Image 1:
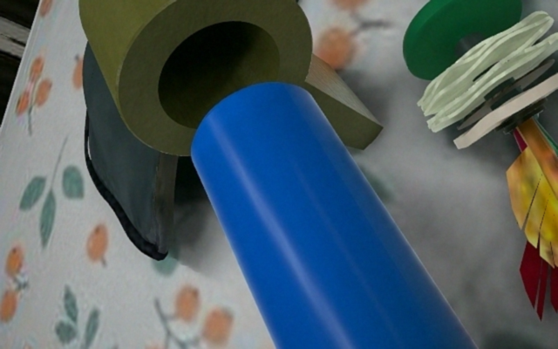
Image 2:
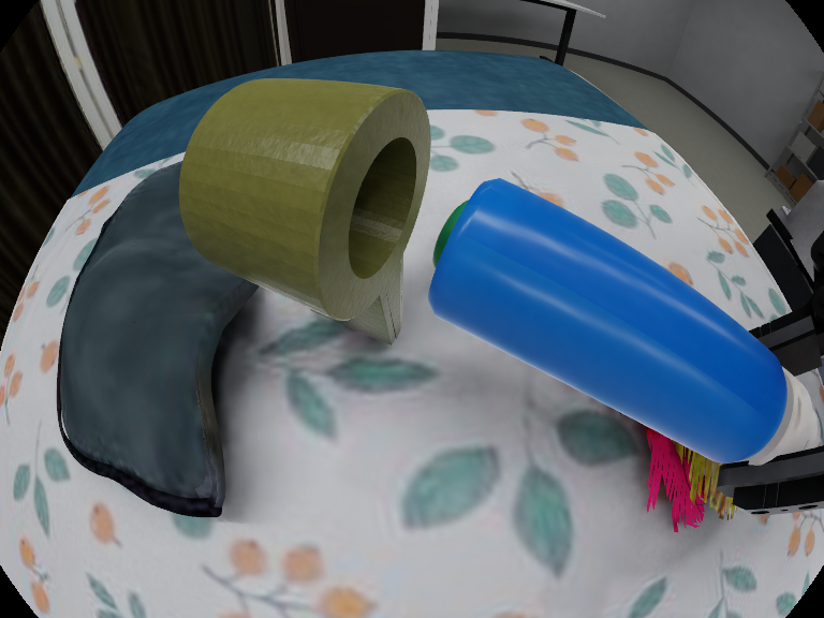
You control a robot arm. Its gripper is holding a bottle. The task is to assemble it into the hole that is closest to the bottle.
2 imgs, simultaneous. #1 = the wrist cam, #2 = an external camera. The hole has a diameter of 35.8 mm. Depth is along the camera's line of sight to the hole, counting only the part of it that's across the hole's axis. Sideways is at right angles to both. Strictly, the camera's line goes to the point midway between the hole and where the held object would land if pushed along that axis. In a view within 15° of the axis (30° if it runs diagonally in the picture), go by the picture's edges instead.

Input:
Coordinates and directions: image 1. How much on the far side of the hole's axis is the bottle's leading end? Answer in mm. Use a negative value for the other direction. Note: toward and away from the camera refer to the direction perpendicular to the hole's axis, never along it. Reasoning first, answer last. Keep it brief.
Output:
Image 1: leading end at [251, 127], hole at [221, 78]
Image 2: leading end at [459, 243], hole at [387, 209]
Let g be the gap along the axis, d the offset away from image 1's camera, and s the offset to the right in image 1
s ≈ -0.3 mm
In image 1 it looks 14.6 mm out along the axis: 0.68 g + 0.74 d = 14.6
In image 2 it looks 2.3 mm across the axis (down is positive): 0.93 d - 0.36 s = 2.3
Solving: g = 18.9 mm, d = 2.4 mm
So: 2.4
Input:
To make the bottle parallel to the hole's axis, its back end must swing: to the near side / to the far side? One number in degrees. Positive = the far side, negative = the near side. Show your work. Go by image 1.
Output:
If it were straight, the bottle would be seen about 48° from end-on
It's seen about 53° from end-on
Its back end leans 53 - 48 = 5° to the far side, so its leading end points to the near side
So: -5
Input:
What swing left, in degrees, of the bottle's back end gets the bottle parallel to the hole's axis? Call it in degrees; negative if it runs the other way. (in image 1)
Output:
-3
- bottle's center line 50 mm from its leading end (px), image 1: [342, 292]
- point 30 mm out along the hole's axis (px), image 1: [267, 149]
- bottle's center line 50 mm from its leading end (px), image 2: [641, 340]
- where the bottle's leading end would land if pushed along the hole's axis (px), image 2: [385, 218]
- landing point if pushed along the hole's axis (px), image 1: [224, 84]
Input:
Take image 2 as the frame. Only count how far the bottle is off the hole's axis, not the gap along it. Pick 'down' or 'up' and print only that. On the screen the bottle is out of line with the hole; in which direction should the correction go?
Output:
up
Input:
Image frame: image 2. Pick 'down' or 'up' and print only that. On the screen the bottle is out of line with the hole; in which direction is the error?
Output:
down
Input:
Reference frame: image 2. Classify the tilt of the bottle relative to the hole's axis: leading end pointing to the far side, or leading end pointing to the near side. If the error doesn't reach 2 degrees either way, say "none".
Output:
none
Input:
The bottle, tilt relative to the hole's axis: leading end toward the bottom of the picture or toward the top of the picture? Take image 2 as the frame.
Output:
up
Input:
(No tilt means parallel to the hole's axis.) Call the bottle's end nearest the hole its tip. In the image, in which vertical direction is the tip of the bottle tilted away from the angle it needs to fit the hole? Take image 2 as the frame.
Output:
Up
